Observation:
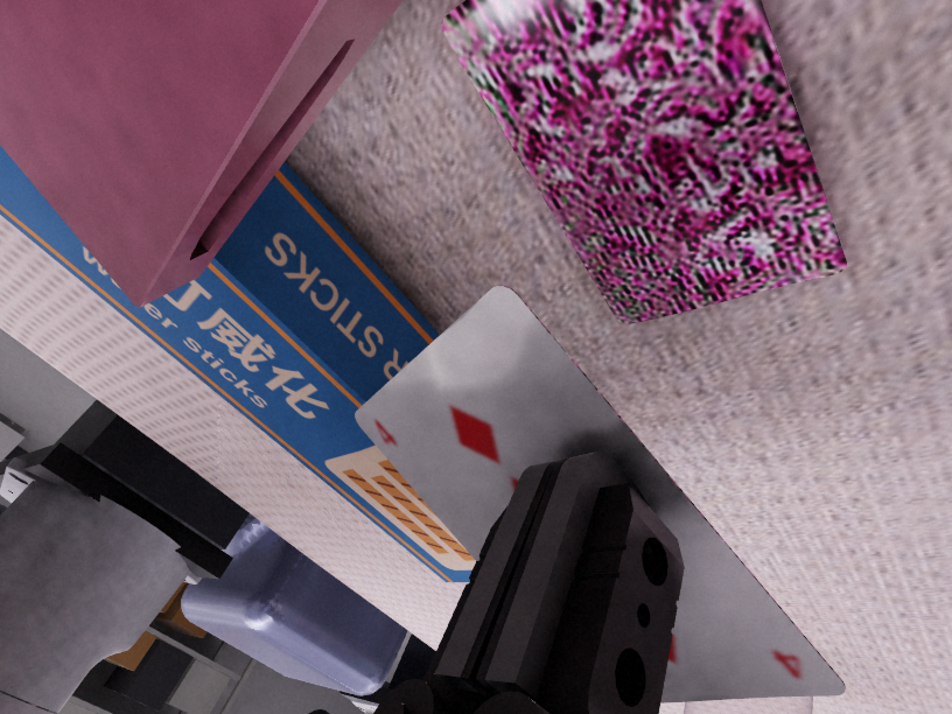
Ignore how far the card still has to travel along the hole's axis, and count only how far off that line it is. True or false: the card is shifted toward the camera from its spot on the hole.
False
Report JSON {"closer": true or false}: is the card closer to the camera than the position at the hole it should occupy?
{"closer": false}
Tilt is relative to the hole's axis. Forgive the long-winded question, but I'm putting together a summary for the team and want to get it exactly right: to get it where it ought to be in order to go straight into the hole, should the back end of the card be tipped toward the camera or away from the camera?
Away
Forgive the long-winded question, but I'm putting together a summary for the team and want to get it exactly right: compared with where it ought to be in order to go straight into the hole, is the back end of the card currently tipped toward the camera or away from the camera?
Toward
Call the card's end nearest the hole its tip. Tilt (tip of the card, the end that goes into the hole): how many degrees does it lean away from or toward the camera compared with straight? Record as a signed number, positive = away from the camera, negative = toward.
7°
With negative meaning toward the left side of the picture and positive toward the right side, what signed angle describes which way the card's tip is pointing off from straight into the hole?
-5°
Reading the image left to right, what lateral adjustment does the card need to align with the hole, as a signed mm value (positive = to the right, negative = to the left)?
-3 mm
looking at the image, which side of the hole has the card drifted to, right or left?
right
